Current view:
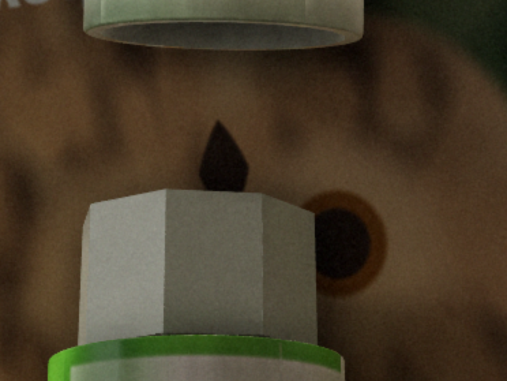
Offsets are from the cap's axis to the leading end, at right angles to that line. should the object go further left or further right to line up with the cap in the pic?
further right
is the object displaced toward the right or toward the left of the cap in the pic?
toward the left
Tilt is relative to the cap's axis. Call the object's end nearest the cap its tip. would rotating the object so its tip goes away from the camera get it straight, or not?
no
